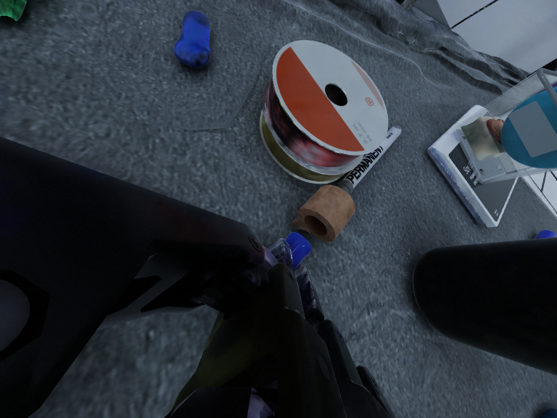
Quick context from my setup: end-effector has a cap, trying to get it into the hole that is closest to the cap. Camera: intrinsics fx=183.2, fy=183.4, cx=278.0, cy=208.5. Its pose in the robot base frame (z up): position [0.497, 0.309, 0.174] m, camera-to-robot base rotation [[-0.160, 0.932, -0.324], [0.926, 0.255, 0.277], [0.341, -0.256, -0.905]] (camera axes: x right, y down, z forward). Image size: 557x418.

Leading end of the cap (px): (301, 241)
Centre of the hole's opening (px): (315, 225)
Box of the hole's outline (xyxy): [304, 215, 327, 235]
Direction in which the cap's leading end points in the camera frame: [0.66, -0.62, 0.42]
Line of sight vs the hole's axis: 61 degrees
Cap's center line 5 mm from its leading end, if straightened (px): (296, 247)
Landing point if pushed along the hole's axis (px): (314, 226)
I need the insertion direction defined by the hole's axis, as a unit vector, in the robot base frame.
[-0.83, 0.56, 0.00]
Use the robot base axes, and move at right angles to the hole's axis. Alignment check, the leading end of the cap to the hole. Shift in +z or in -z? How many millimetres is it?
2 mm +z
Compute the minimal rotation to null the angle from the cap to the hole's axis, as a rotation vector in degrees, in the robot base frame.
[0, 0, 1]
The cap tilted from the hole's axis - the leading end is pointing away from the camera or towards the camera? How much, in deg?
0 degrees
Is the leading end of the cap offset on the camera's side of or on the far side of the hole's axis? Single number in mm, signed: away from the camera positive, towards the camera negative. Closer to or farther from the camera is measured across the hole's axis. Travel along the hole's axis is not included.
2
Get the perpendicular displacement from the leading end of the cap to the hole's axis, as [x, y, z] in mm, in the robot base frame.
[0.0, -0.1, 1.7]
